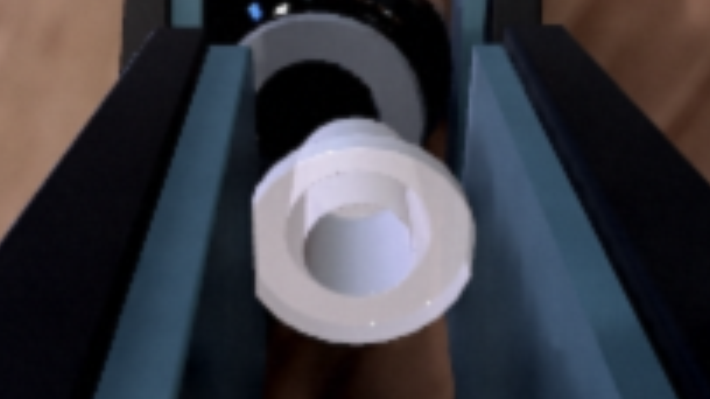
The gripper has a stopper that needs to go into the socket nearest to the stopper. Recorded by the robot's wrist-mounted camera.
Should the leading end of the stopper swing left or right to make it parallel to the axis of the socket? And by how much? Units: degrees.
8 deg right
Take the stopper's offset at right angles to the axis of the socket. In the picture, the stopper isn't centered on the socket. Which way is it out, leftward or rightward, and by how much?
Rightward, 4.3 mm
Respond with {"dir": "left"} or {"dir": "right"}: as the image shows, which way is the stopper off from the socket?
{"dir": "right"}
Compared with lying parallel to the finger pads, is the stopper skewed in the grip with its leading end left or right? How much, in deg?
0 deg
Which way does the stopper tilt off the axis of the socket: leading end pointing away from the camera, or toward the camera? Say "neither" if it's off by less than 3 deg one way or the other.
Toward
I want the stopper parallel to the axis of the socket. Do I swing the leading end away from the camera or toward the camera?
Away
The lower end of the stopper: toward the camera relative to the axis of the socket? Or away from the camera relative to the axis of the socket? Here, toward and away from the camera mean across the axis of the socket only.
Away
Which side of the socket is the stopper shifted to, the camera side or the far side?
The far side, 1.9 mm.
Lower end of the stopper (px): (354, 171)
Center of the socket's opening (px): (315, 125)
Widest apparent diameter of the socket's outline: 127 px
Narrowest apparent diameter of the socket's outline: 118 px
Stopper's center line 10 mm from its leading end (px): (358, 235)
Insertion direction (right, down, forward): [0.11, -0.35, 0.93]
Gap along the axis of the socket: 2.9 mm
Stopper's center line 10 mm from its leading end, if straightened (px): (344, 215)
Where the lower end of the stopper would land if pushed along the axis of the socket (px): (356, 160)
